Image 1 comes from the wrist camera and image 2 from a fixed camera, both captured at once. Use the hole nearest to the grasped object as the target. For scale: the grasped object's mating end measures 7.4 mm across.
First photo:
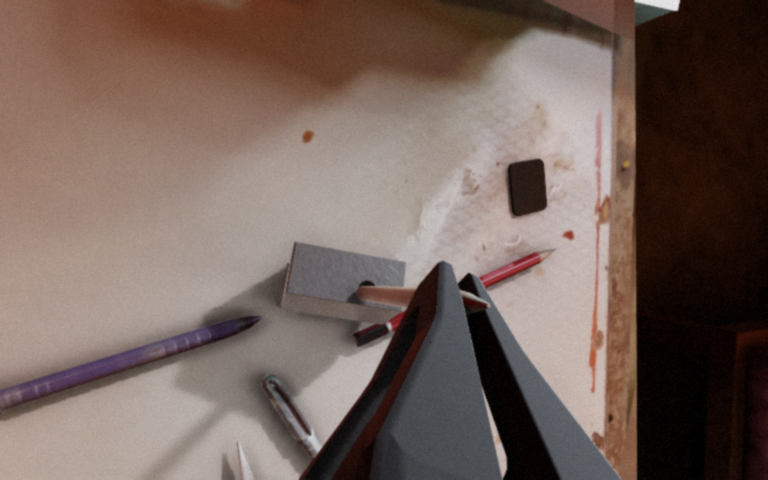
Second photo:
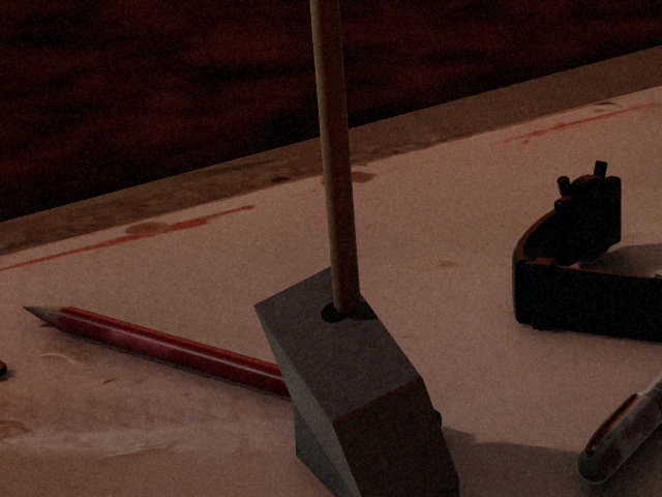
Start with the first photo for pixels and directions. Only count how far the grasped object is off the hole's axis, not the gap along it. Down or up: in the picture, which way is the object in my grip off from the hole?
down
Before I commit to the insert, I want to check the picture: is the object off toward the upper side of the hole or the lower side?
It's off toward the lower side in the picture.
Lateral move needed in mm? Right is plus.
2.5 mm
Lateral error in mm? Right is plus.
-2.5 mm
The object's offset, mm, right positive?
-2.5 mm
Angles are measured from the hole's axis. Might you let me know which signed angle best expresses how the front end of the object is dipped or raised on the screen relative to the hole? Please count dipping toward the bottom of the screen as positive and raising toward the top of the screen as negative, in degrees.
-14°
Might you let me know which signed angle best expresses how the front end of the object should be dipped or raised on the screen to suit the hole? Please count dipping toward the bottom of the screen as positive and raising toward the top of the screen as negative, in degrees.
+14°
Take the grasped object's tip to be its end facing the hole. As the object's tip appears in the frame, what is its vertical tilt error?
Tip tilted up
